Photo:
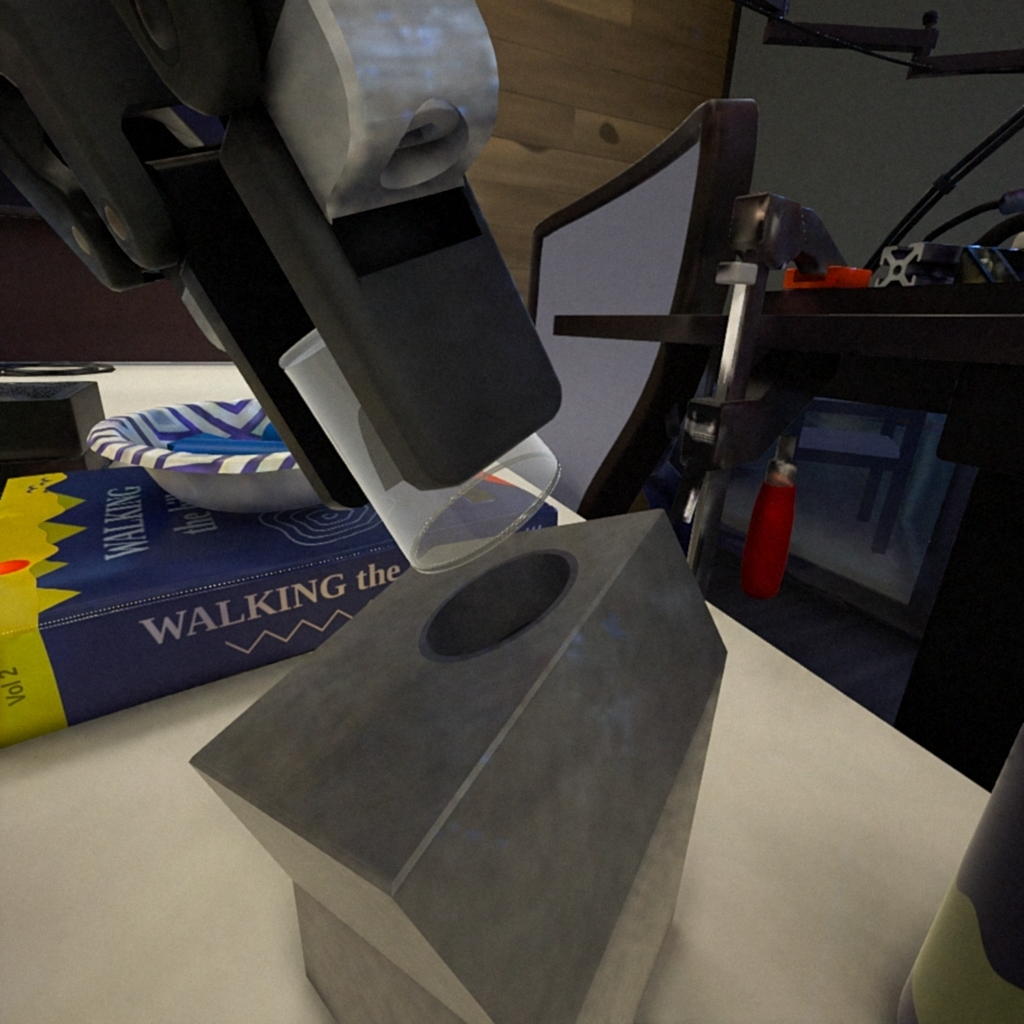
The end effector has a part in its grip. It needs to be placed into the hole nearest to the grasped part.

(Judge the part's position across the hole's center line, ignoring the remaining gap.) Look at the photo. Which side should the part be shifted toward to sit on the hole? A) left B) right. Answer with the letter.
A

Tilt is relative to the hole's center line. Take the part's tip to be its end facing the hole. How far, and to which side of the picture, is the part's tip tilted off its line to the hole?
7° to the right

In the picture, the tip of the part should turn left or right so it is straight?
left

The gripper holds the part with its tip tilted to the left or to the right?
The tip is tilted to the right.

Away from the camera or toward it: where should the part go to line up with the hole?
Away from it

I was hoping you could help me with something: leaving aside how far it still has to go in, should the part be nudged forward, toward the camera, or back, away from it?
back

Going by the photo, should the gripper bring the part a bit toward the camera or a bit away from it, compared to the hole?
A bit away from the camera, 12 mm.

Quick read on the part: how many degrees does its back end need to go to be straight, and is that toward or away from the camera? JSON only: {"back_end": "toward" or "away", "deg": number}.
{"back_end": "away", "deg": 5}
